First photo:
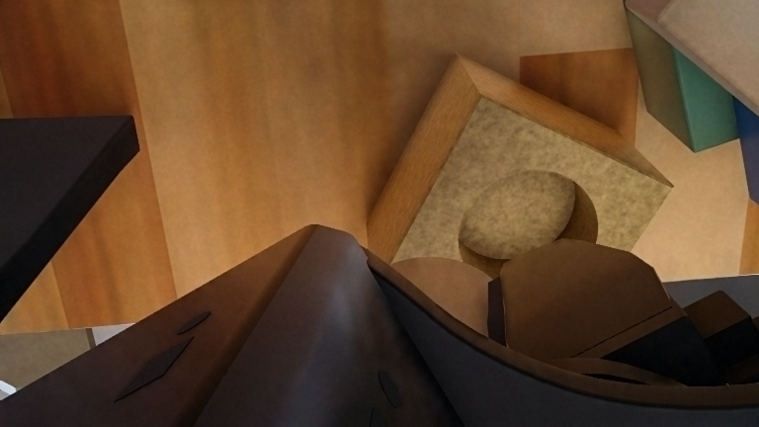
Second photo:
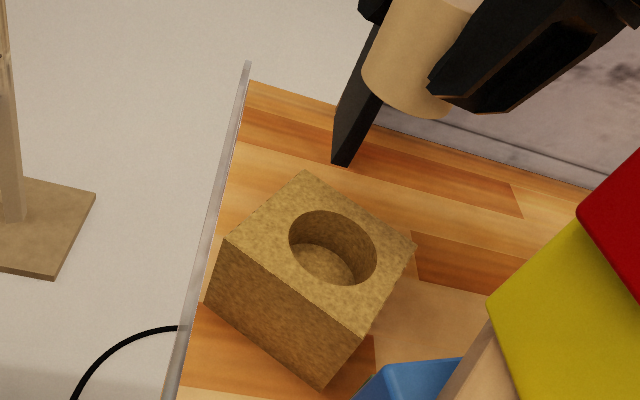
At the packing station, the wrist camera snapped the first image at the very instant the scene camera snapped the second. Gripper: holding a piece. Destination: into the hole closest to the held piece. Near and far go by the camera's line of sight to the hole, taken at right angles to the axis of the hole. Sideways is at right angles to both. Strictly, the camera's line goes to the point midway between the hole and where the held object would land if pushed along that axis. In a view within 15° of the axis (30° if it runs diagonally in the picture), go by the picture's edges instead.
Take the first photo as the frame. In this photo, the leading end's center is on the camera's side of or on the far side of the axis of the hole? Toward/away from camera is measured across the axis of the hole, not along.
Camera's side

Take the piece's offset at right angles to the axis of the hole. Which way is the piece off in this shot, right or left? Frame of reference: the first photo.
It's off to the left.

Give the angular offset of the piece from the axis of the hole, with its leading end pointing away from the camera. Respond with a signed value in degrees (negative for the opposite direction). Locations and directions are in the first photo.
0
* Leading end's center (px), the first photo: [425, 337]
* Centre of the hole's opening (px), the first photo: [528, 235]
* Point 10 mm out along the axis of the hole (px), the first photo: [539, 257]
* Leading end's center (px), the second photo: [405, 89]
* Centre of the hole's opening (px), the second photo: [333, 245]
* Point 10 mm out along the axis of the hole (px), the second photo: [345, 225]
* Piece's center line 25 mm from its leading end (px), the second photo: [449, 8]
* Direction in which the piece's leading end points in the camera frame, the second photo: [-0.34, 0.68, 0.65]
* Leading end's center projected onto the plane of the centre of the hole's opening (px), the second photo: [348, 193]
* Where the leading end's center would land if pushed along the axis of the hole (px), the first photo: [403, 219]
